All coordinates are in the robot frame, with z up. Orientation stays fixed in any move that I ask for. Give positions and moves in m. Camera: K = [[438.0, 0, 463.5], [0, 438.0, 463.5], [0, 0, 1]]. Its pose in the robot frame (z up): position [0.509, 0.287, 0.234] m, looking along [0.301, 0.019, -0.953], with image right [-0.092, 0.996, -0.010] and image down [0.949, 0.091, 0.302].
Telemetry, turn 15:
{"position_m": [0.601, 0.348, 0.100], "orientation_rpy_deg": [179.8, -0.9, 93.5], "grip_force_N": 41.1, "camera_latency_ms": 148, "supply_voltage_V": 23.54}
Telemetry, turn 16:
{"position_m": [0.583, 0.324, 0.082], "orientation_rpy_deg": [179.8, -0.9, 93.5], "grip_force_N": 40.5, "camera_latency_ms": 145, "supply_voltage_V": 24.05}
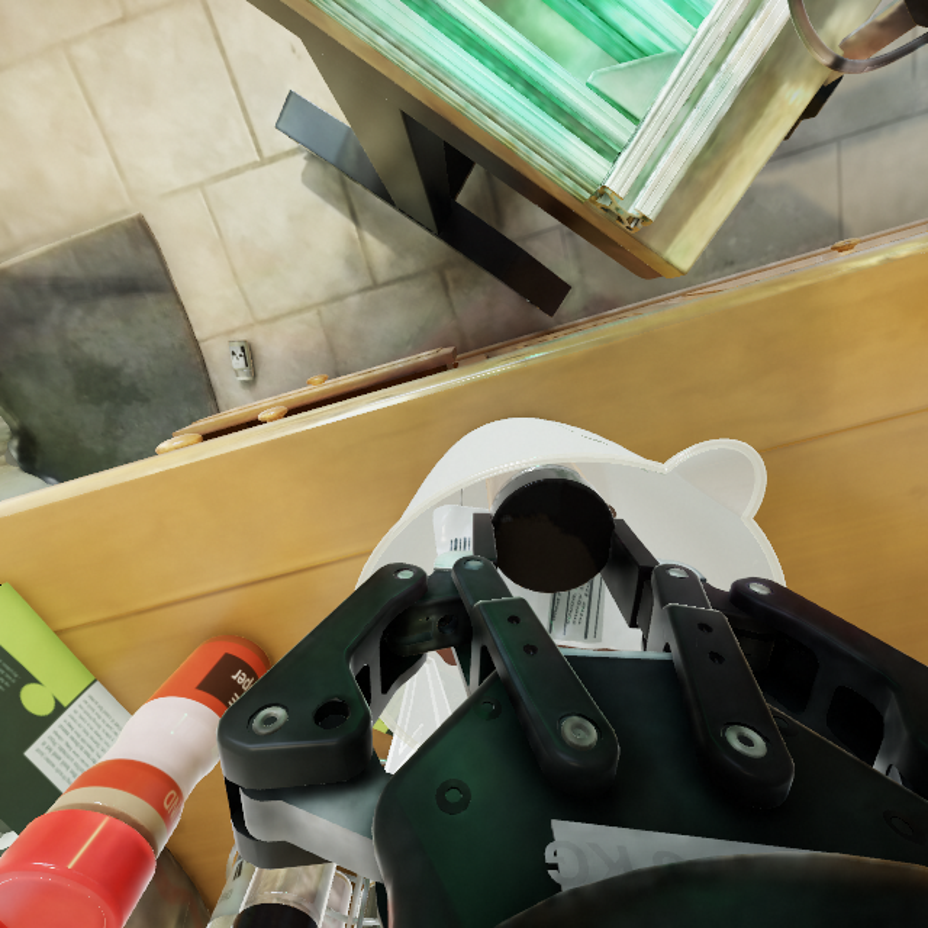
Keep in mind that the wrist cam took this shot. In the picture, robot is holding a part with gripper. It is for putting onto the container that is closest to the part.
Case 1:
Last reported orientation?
[179.8, -0.9, 93.5]
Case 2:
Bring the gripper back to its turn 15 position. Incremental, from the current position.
[0.018, 0.024, 0.018]
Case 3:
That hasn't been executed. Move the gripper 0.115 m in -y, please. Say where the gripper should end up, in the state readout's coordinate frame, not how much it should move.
[0.583, 0.209, 0.082]
